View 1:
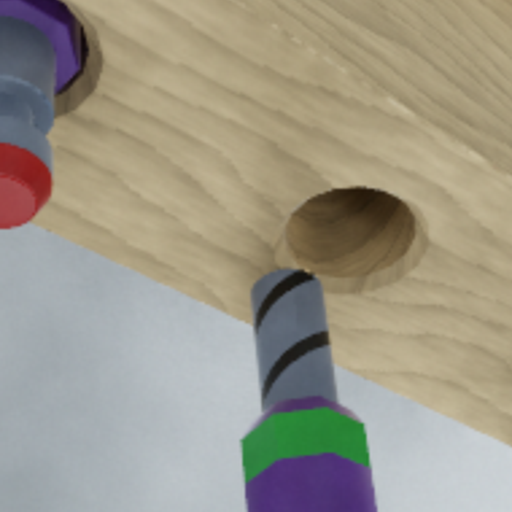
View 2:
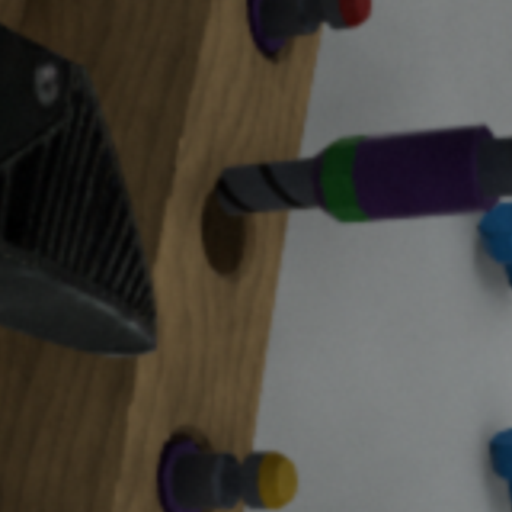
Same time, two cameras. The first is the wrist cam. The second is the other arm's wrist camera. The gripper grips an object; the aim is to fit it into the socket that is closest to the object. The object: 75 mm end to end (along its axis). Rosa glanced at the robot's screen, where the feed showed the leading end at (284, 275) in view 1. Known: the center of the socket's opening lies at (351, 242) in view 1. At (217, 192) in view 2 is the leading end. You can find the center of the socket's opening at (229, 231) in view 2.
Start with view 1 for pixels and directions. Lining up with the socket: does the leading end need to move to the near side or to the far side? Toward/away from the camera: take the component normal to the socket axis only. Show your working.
View 1: leading end at (284, 275), socket at (351, 242)
View 2: leading end at (217, 192), socket at (229, 231)
Let g be the gap along the axis, d the offset away from view 1's camera, and s the offset to the right in view 1
s ≈ -8.7 mm
In view 1 it looks 2.9 mm out along the axis: 0.74 g + 0.67 d + 0.02 s = 2.9
In view 2 it looks -1.6 mm out along the axis: 0.84 g - 0.51 d + 0.17 s = -1.6
Solving: g = 1.6 mm, d = 2.8 mm
Answer: Near side
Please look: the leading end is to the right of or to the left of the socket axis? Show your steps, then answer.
Leading end at (284, 275), socket at (351, 242)
Gap along the axis ≈ 1.5 mm
Pushed straight in, it lands at (283, 266)
Its miss has a component of 70.2 px left
Scale that way ≈ 8.06 px/mm
Offset = 70.2 / 8.06 = 8.7 mm
Answer: Left
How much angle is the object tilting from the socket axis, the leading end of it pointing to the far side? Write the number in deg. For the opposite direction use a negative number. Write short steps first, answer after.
Leading end at (284, 275)
30 mm back along its center line: (308, 475)
If it were straight, that would be at (304, 476)
The difference has a component of 0.4 px to the near side
At about 4.86 px/mm, that's 0.4 / 4.86 = 0.1 mm
Its tail end leans asin(0.1 / 30) = 0° that way
Answer: 0
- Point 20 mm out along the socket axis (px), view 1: (369, 370)
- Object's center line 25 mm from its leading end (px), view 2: (335, 180)
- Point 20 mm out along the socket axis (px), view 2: (321, 222)
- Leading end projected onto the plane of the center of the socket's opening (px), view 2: (210, 192)
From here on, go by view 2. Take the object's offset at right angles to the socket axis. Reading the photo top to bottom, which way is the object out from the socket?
Toward the top
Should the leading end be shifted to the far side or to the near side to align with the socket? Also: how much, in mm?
Far side, 5.4 mm
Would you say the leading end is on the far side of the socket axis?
No
